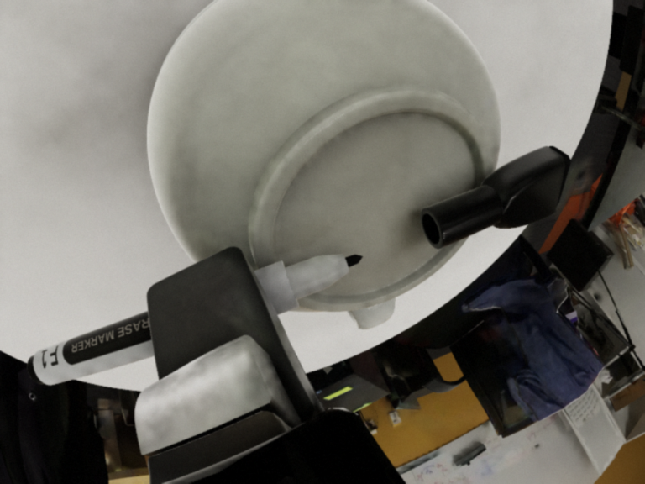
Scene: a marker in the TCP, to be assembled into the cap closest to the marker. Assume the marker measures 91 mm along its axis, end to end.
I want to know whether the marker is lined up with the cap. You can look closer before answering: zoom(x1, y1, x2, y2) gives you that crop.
zoom(250, 150, 480, 380)
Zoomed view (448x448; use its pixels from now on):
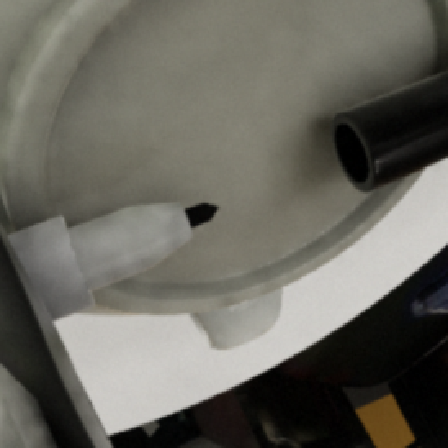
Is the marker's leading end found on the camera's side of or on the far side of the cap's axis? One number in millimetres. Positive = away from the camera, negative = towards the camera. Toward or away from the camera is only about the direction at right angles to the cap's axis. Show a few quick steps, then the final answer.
Leading end at (219, 206), cap at (351, 153)
Gap along the axis ≈ 17.7 mm
Pushed straight in, it lands at (360, 150)
Its miss has a component of 9.1 px towards the camera
Scale that way ≈ 3.61 px/mm
Offset = 9.1 / 3.61 = 2.5 mm
So: -2.5
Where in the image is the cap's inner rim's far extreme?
(340, 158)
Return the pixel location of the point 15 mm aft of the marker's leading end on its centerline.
(87, 257)
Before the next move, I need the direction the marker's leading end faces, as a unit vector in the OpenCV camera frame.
[0.93, -0.34, 0.11]
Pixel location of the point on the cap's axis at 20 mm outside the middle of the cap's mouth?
(196, 215)
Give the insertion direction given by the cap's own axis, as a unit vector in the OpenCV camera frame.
[0.93, -0.35, 0.10]
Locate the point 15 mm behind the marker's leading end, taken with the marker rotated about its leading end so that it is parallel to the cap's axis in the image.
(87, 257)
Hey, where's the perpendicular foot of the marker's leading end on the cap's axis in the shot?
(215, 207)
